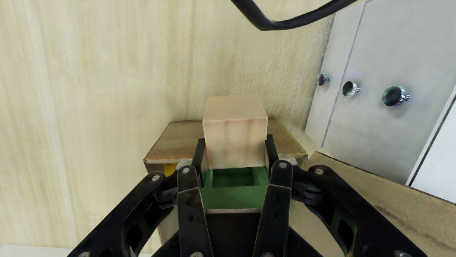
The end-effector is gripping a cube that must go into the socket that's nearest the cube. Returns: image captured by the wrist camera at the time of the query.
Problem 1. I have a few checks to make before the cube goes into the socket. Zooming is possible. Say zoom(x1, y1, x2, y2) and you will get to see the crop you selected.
zoom(140, 60, 320, 240)
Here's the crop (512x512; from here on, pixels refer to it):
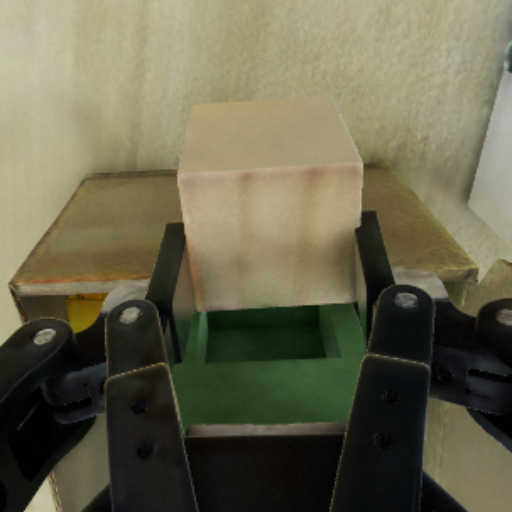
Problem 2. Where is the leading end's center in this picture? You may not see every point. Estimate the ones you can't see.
(271, 256)
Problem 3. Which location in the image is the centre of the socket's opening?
(264, 315)
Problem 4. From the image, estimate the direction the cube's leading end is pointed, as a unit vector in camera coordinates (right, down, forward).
[0.06, 0.87, 0.49]
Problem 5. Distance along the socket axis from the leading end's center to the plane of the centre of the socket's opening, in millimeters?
30.7 mm
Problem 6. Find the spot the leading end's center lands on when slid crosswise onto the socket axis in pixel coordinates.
(262, 241)
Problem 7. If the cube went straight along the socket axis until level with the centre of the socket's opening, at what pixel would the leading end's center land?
(273, 334)
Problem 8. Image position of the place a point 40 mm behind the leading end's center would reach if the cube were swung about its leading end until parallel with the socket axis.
(269, 141)
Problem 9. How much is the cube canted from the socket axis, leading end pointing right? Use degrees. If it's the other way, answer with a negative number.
1
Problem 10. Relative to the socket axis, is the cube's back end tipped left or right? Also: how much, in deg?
Left, 1 deg
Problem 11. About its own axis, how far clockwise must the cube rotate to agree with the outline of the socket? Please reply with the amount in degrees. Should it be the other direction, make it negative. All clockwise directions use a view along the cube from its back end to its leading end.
0
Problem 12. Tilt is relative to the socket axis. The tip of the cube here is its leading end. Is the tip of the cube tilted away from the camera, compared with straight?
Yes
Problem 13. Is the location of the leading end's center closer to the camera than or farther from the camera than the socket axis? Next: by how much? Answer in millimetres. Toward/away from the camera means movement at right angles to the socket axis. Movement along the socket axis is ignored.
Closer, 11.7 mm
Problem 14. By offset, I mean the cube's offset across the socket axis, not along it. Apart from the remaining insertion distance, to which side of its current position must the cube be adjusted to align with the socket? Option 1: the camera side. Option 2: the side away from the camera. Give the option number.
2
